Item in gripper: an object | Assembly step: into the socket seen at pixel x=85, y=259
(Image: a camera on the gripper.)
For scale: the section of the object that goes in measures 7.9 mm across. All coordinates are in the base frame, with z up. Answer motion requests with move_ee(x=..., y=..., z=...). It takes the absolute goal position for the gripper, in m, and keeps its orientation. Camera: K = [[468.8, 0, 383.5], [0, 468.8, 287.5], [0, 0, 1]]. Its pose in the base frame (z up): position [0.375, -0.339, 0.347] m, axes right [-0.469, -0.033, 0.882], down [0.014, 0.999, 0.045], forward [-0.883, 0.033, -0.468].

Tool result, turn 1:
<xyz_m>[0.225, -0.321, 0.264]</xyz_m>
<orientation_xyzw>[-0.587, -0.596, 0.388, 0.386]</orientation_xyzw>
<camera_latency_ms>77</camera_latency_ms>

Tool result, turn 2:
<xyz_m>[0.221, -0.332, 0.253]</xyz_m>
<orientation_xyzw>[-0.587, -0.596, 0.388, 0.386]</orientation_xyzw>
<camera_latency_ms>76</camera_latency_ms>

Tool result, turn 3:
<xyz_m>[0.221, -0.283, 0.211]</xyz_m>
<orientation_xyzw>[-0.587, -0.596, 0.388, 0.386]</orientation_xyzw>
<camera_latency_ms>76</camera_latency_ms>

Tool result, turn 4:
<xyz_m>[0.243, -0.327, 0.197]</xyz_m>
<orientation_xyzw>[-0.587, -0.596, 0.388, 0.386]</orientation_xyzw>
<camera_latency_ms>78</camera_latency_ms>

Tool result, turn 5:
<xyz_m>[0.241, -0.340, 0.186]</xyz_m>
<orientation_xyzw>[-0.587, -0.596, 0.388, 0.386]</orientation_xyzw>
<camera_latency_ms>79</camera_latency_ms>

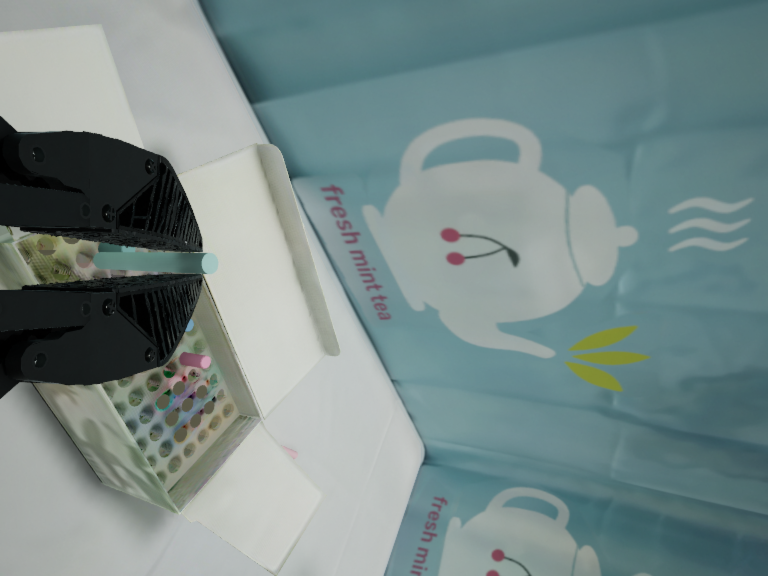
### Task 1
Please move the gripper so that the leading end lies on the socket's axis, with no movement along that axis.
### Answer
move_ee(x=0.234, y=-0.340, z=0.186)

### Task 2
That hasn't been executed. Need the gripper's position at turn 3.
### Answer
[0.221, -0.283, 0.211]

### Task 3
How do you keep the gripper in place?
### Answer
move_ee(x=0.241, y=-0.340, z=0.186)
